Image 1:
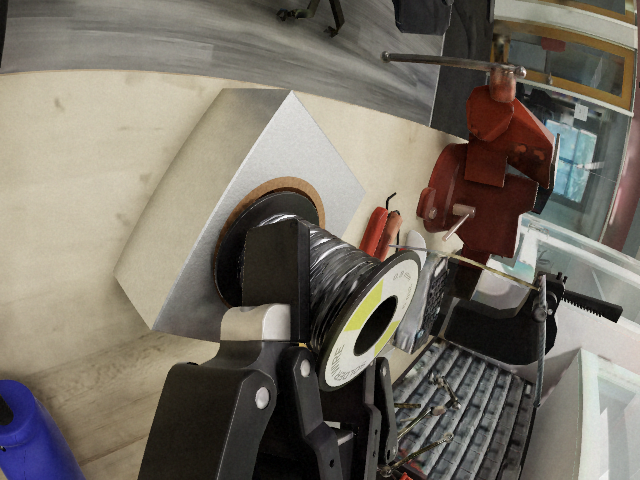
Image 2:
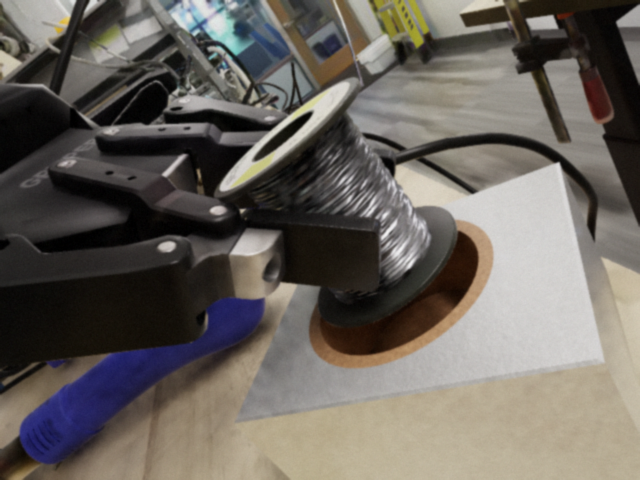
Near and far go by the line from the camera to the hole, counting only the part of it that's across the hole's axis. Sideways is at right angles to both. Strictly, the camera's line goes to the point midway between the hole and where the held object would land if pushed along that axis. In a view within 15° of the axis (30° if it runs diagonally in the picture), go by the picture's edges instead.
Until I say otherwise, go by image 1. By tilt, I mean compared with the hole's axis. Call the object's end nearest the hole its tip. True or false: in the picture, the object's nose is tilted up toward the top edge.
True
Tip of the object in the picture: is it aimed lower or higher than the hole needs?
higher
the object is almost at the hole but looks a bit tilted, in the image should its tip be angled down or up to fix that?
its tip should be angled down.
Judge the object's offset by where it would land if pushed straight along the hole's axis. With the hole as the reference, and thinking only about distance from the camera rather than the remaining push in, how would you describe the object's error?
Closer to the camera than the target
